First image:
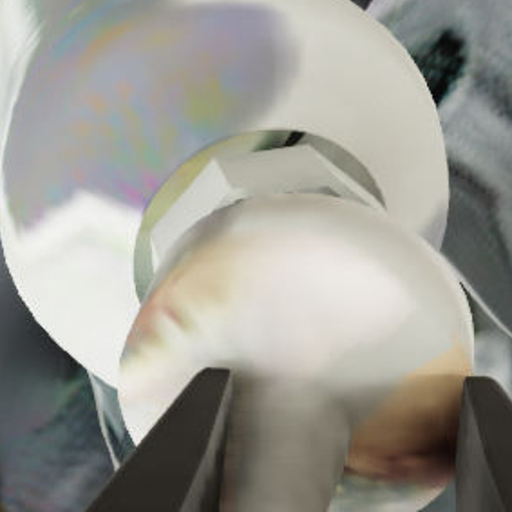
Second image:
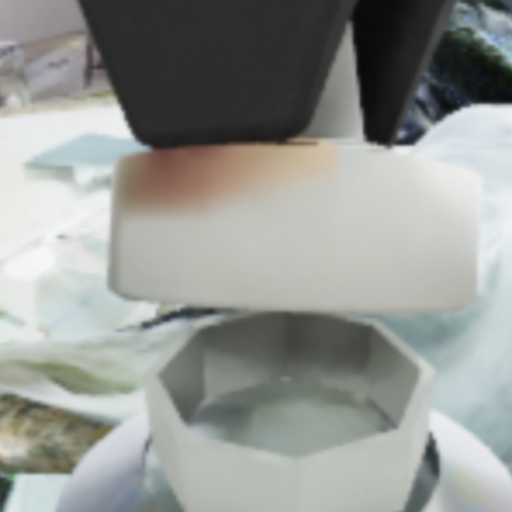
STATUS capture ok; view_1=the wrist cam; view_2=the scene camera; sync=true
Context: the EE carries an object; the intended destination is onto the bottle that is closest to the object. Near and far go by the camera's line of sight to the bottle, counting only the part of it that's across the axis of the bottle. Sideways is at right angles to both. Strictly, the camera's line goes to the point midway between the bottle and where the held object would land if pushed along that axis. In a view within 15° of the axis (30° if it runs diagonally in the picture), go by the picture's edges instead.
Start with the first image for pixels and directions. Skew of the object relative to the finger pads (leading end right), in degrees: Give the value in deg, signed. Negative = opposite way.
5
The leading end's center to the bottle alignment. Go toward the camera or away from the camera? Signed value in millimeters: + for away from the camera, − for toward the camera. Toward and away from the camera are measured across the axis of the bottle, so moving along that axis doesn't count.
0.1
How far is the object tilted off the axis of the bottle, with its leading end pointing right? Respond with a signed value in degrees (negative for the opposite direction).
25
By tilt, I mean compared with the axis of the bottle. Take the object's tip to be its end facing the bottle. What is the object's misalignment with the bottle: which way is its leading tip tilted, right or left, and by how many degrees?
Right, 25 degrees
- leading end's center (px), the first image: (309,328)
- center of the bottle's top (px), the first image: (287,293)
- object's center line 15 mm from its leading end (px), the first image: (289,423)
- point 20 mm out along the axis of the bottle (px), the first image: (338,385)
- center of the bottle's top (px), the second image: (290,372)
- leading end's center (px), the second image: (291,300)
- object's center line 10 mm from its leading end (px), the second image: (295,201)
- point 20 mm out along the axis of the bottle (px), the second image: (291,194)
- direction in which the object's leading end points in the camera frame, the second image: [-0.05, 0.99, 0.09]
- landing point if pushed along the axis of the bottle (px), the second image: (291,373)
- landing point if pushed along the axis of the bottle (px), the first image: (288,292)
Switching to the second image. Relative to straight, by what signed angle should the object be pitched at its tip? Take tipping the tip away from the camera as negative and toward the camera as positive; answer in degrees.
-25°
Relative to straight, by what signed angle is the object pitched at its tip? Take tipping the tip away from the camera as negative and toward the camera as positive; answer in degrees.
+25°
